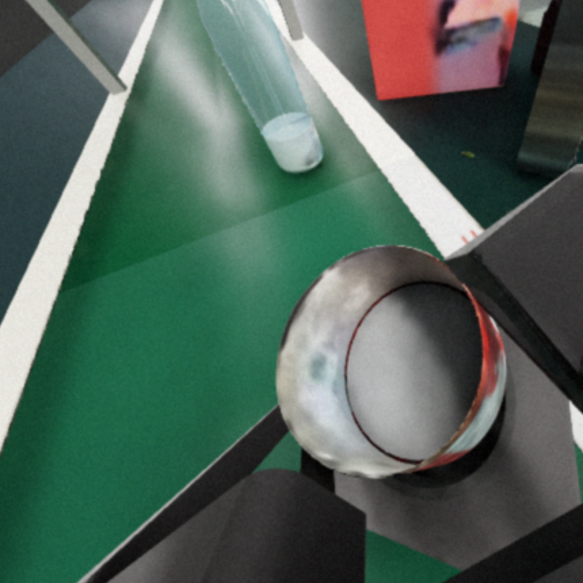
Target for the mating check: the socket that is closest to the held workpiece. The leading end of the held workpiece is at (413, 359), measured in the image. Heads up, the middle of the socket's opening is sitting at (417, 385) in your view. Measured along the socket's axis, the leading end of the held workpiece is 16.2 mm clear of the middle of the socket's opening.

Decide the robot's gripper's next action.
Tilt the held workpiece's back end 6° nearer to the camera, pivoting on its leading end. Move the held workpiece 11 mm toward the bottom of the picture and 1 mm further from the camera. Then guide it straight in.
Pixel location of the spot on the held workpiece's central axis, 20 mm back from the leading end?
(391, 351)
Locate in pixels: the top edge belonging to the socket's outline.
(437, 307)
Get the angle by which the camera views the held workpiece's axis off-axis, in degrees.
30
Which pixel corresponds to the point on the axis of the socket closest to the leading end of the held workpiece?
(404, 382)
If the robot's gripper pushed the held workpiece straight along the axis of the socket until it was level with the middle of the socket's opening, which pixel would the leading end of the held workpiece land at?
(425, 364)
